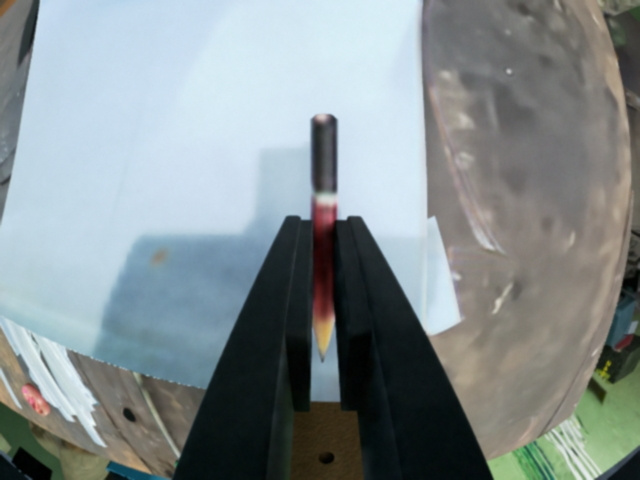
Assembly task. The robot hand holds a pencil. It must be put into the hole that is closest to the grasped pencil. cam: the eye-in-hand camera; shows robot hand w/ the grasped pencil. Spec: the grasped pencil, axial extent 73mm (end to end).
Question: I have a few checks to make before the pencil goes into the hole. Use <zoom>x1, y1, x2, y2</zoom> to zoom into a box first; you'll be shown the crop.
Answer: <zoom>190, 180, 490, 480</zoom>
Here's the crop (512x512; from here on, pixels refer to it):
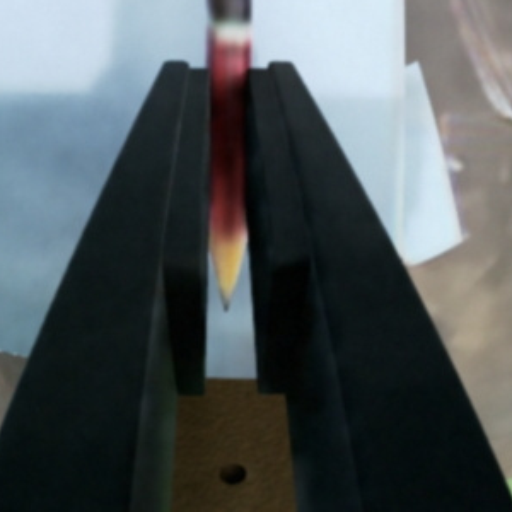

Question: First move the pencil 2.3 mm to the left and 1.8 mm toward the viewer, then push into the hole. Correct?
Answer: Not yet. Tilt the pencil's back end 5 degrees to the left, pivoting on its leading end. Then make that move, and slide it straight in.
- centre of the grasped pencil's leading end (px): [226, 311]
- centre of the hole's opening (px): [232, 474]
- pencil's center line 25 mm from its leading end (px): [227, 190]
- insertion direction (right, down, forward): [0.08, 0.97, 0.22]
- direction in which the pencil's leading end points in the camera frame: [-0.01, 0.98, 0.21]
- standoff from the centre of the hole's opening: 53.8 mm
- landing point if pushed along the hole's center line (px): [241, 467]
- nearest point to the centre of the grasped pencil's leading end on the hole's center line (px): [214, 318]
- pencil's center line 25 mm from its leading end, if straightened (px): [215, 191]
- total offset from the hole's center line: 2.9 mm
